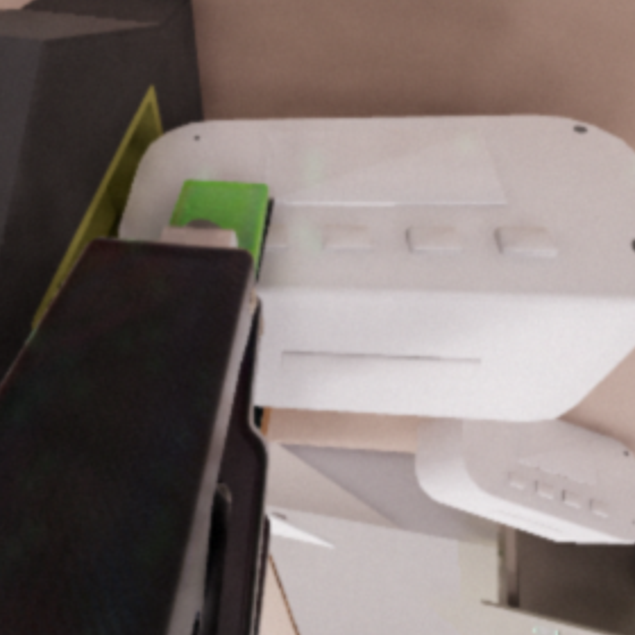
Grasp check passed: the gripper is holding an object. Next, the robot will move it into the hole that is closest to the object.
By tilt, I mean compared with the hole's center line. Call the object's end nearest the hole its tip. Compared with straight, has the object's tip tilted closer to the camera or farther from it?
Closer to the camera.

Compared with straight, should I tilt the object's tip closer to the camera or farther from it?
Farther from the camera.

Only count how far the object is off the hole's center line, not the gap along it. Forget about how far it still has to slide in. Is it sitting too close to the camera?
No

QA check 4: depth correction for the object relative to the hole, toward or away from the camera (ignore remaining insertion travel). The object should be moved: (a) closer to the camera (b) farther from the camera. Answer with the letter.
a

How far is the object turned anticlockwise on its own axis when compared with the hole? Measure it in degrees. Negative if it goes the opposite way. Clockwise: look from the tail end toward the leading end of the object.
-9

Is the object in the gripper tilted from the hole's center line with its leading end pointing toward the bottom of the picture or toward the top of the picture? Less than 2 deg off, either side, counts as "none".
down

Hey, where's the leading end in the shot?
[147, 260]

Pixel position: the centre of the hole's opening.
[129, 260]

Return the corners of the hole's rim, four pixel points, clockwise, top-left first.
[150, 97], [177, 228], [109, 404], [41, 318]

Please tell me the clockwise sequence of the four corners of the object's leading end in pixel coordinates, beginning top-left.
[143, 143], [171, 269], [151, 365], [111, 245]

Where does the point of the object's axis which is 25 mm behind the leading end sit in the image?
[224, 261]

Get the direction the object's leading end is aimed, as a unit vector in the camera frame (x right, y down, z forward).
[-0.99, -0.02, 0.13]

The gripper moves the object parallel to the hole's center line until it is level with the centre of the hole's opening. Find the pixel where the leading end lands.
[133, 257]

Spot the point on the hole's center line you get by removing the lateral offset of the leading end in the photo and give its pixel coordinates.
[143, 263]
